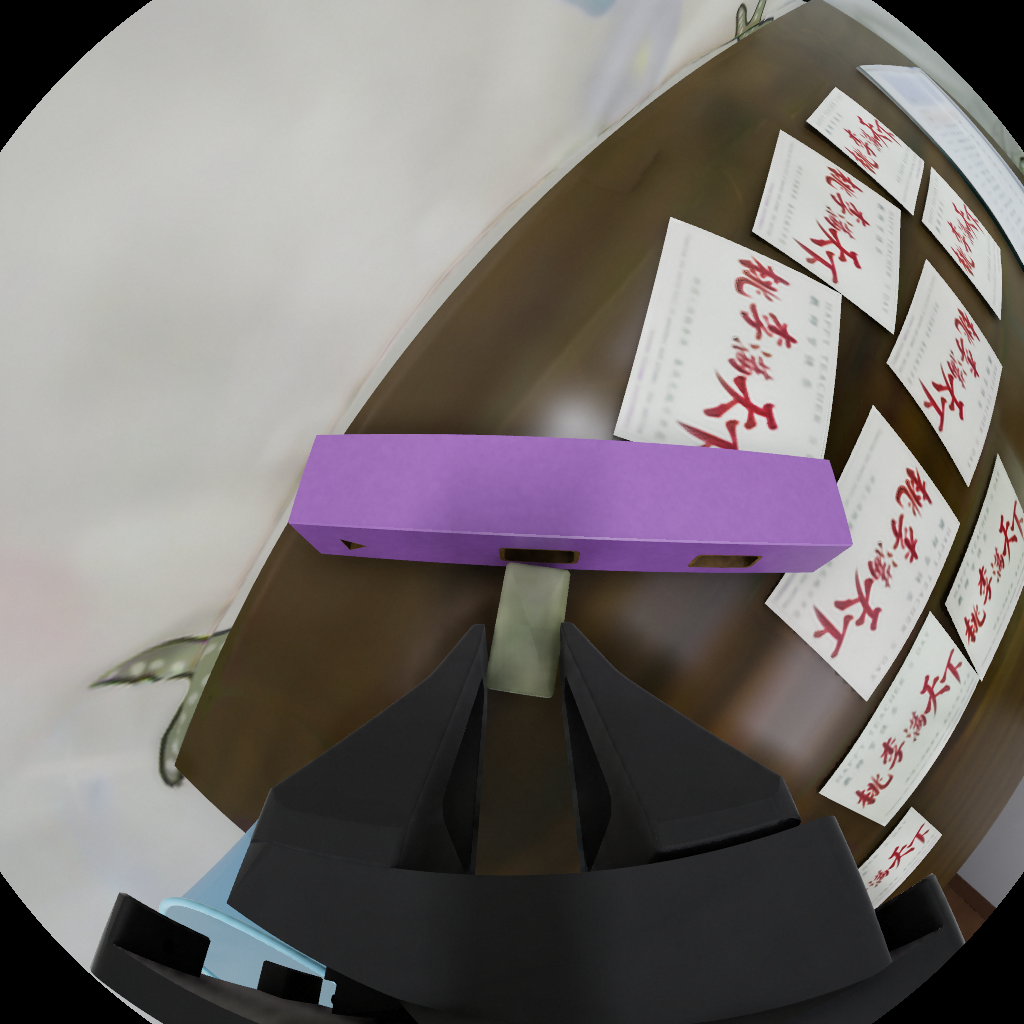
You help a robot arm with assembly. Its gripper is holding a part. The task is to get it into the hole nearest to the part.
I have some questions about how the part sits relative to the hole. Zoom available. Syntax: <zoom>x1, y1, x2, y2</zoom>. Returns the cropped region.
<zoom>400, 520, 630, 750</zoom>
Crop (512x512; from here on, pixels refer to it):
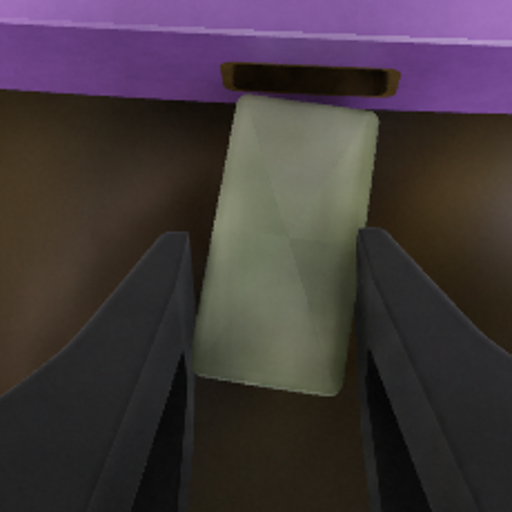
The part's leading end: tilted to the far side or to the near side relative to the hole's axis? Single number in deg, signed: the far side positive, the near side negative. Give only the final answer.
1
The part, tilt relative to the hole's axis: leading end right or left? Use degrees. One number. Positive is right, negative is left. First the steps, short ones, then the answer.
Leading end at [308, 109]
30 mm back along its center line: [272, 337]
If it were straight, that would be at [297, 340]
The difference has a component of 25.3 px left
At about 8.3 px/mm, that's 25.3 / 8.3 = 3.0 mm
Its back end leans asin(3.0 / 30) = 6° that way, so its leading end points right
Final answer: 6
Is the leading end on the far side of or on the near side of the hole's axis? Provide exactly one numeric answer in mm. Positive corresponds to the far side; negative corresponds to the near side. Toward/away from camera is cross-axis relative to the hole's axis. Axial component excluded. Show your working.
Leading end at [308, 109], hole at [310, 80]
Gap along the axis ≈ 3.1 mm
Pushed straight in, it lands at [309, 86]
Its miss has a component of 6.4 px to the far side
Scale that way ≈ 2.75 px/mm
Offset = 6.4 / 2.75 = 2.3 mm
Final answer: 2.3
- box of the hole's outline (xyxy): [229, 63, 392, 96]
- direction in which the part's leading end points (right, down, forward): [0.17, -0.87, 0.46]
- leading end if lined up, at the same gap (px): [309, 103]
